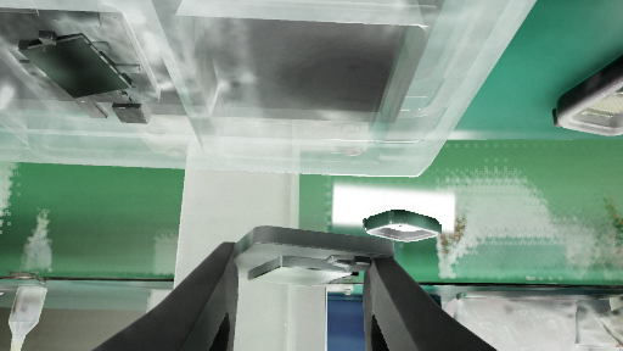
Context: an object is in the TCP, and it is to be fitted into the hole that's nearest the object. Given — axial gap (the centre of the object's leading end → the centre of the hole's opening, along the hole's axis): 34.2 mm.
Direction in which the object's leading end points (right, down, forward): [0.01, -0.94, 0.35]
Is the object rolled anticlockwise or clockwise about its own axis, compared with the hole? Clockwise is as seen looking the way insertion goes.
Clockwise
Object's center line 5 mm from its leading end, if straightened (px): (296, 275)
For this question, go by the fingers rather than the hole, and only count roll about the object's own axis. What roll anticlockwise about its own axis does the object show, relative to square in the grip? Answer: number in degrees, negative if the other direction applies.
-20
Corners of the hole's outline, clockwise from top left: (177, 17), (429, 28), (376, 160), (221, 154)
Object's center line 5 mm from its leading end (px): (296, 275)
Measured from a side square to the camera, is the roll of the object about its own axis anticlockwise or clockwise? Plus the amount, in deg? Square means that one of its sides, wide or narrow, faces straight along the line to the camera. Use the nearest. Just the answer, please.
20° clockwise
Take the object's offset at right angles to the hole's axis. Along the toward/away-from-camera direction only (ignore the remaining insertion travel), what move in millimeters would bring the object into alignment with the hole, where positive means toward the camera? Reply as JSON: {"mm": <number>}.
{"mm": 2.7}
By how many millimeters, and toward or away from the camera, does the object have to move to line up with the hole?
2.7 mm toward the camera.
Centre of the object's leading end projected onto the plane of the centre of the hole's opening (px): (301, 111)
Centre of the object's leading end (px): (296, 252)
